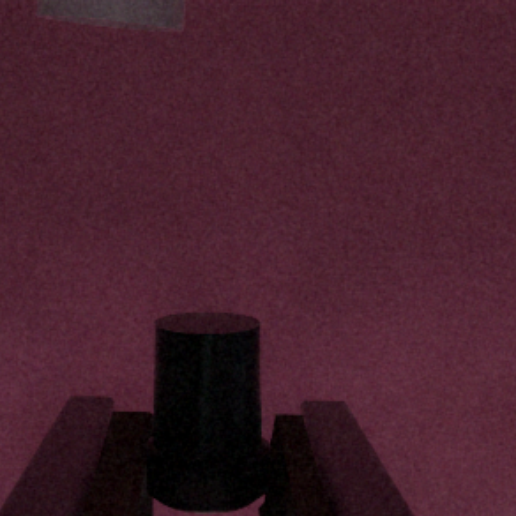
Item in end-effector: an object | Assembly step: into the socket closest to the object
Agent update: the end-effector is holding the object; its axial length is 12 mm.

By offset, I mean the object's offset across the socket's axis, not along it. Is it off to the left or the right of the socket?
right
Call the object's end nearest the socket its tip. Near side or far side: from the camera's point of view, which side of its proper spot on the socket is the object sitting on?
Near side
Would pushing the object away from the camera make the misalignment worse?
No
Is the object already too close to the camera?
Yes
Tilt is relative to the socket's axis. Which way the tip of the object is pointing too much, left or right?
It points too much to the left.
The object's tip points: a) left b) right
a
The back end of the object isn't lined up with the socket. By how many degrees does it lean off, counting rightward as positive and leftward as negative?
+5.3°
